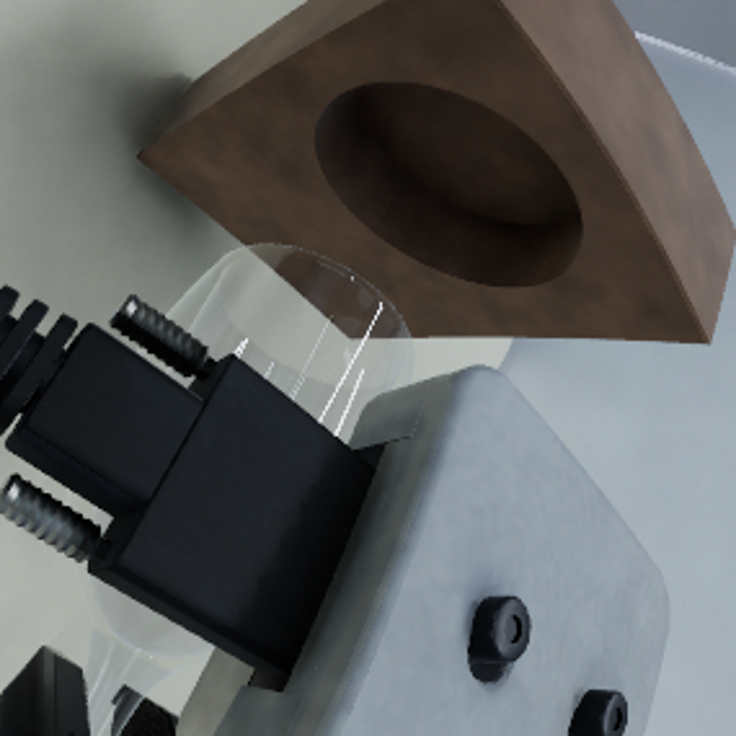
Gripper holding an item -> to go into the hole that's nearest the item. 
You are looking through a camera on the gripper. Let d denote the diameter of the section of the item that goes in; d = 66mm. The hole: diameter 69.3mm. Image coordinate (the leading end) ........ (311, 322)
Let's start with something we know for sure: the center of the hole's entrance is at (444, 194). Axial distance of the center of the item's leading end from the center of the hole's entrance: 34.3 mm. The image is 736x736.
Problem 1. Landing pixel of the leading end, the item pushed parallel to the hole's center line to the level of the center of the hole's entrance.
(366, 227)
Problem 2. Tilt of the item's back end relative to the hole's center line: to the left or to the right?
right
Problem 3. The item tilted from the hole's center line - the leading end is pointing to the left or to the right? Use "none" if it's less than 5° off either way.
none
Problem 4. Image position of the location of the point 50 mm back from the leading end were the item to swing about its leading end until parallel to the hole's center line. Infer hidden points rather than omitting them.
(217, 484)
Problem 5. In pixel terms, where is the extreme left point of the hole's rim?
(316, 125)
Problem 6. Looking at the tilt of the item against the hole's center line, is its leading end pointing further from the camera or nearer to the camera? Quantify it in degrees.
further, 10°
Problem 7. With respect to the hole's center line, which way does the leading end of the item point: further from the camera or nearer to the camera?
further
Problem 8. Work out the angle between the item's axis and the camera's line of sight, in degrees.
57°
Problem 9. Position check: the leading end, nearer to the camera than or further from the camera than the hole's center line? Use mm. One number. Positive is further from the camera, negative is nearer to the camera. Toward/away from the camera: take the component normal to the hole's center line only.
32.4
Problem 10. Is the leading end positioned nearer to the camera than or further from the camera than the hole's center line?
further
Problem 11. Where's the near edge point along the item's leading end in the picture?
(340, 261)
